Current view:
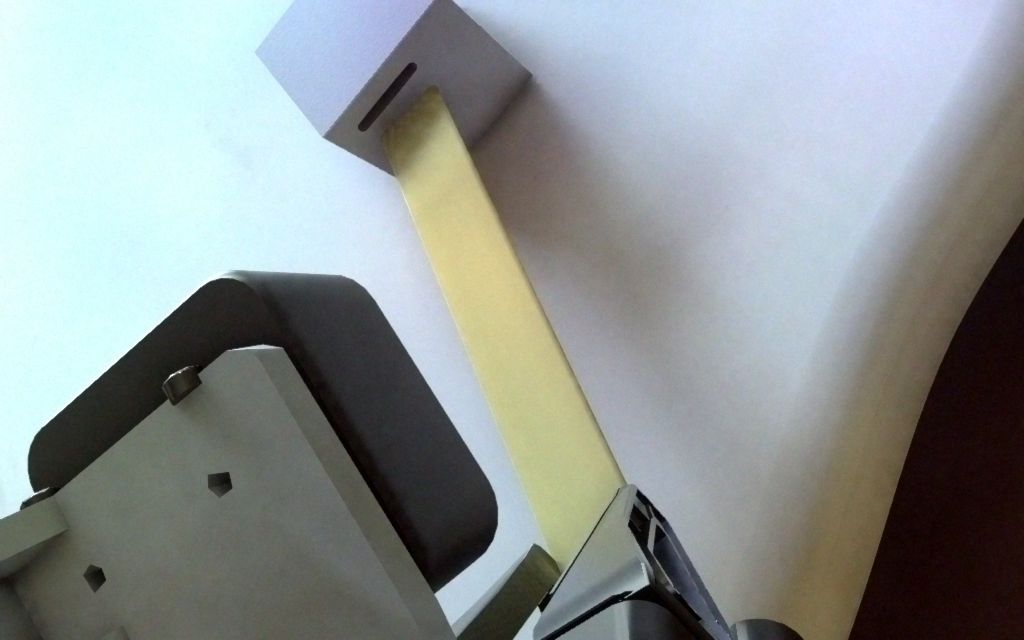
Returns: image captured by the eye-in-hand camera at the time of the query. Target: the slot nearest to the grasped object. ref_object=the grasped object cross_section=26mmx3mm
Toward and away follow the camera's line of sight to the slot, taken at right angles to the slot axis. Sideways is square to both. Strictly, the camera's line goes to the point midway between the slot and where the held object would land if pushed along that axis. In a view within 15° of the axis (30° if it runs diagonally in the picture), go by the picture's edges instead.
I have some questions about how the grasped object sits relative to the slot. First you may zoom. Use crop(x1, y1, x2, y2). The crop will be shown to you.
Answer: crop(260, 0, 580, 320)
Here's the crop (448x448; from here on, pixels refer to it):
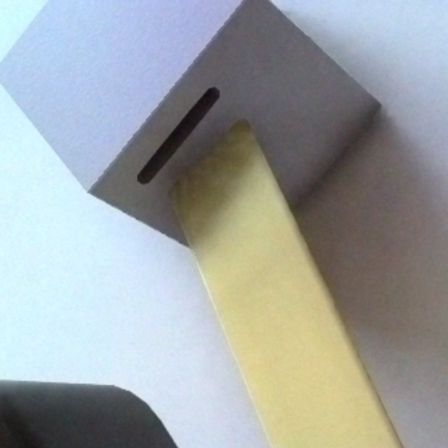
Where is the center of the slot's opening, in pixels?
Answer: (178, 136)
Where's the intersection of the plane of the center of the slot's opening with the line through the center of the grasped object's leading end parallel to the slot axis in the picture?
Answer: (196, 146)
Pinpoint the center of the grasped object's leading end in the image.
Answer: (207, 157)
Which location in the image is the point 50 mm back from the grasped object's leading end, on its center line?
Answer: (277, 318)
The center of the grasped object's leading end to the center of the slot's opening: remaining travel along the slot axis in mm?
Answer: 5 mm
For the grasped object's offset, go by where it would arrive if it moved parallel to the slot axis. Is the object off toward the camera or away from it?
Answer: away
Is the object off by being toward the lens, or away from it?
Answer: Away from the lens, 6 mm.
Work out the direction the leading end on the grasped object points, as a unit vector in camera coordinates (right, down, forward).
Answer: [-0.36, -0.79, 0.50]
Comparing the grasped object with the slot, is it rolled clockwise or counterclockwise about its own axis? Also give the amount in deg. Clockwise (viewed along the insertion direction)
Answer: counterclockwise, 5 degrees
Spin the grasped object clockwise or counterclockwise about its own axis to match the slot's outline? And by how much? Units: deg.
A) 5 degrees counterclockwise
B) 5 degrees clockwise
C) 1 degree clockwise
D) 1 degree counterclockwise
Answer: B
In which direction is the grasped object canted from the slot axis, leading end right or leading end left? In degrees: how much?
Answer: right, 13 degrees
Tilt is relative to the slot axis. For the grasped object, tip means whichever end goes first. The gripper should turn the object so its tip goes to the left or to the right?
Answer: So the tip goes to the left.
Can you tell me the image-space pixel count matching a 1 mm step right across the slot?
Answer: 4.4
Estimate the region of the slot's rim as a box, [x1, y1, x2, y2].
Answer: [137, 86, 219, 184]
